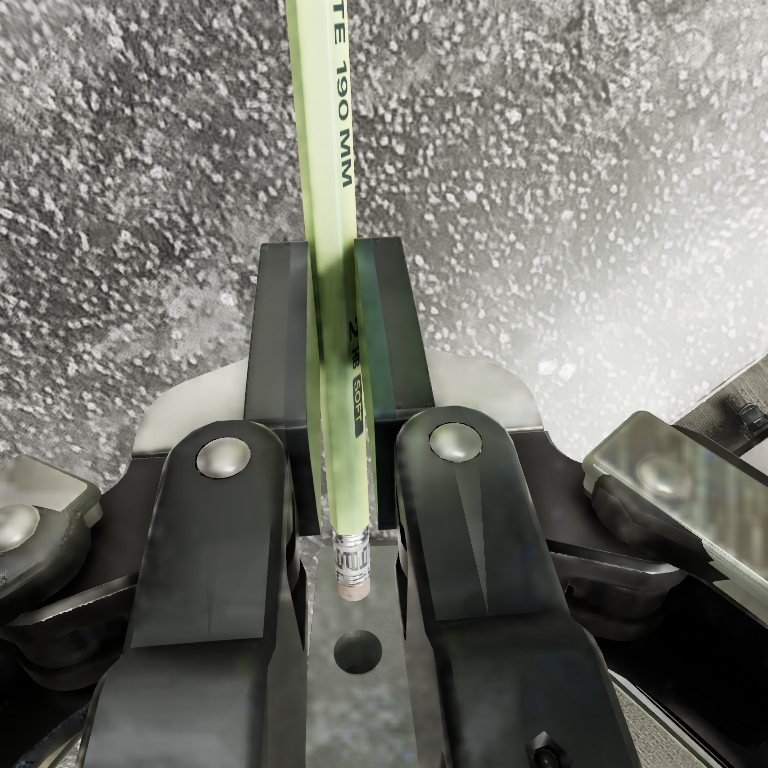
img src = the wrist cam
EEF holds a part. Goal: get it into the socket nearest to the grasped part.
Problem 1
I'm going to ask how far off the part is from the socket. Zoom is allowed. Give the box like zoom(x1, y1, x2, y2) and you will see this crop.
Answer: zoom(200, 458, 510, 768)
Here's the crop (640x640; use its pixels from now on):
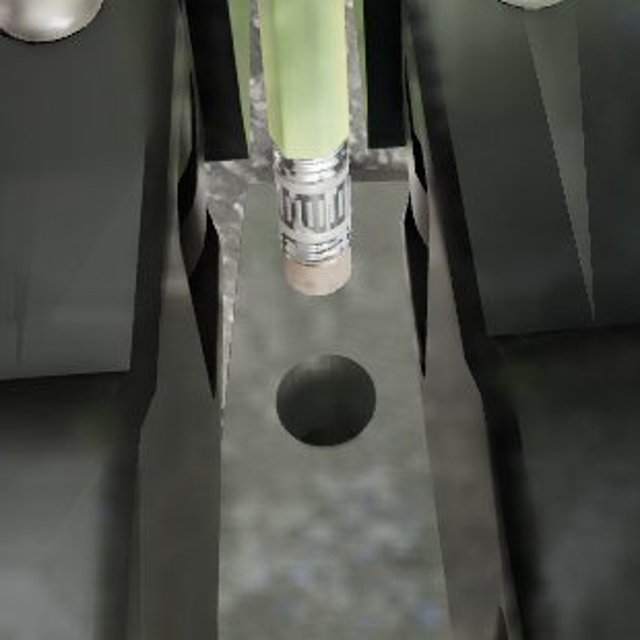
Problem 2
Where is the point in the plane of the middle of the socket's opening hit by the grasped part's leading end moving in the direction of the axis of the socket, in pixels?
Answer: [332, 451]
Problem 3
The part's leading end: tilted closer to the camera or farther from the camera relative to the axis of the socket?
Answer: Closer
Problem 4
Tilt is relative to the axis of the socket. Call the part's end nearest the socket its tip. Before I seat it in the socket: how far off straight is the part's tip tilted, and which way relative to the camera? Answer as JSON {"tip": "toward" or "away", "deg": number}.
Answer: {"tip": "toward", "deg": 4}
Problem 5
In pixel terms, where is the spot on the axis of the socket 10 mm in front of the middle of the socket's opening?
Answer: [322, 351]
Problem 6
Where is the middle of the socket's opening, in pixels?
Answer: [326, 399]
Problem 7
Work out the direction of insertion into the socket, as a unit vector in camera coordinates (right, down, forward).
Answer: [0.02, 0.79, 0.61]
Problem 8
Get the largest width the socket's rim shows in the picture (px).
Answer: 101
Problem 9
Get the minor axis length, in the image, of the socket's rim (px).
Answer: 91
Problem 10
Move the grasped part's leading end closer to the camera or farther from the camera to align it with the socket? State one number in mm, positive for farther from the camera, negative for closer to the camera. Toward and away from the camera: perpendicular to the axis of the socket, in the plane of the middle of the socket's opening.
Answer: +6.8
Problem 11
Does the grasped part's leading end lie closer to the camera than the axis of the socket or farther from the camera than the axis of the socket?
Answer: Closer
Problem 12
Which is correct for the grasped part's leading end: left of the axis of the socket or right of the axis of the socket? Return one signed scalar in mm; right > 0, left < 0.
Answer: +0.2
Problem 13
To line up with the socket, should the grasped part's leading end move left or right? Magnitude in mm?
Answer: 0.2 mm left
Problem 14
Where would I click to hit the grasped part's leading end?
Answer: [318, 271]
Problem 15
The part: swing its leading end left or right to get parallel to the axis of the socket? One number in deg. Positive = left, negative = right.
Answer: -1
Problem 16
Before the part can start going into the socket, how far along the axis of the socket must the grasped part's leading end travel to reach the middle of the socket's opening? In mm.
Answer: 34.5 mm
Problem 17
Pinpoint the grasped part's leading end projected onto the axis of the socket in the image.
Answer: [311, 217]
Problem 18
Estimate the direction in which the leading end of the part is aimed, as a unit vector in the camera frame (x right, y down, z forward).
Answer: [0.02, 0.84, 0.54]
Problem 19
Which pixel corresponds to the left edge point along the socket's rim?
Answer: [275, 404]
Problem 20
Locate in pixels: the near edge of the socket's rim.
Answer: [329, 446]
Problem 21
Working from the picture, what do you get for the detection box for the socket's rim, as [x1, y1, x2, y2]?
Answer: [275, 354, 376, 446]
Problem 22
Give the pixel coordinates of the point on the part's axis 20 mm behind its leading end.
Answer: [309, 128]
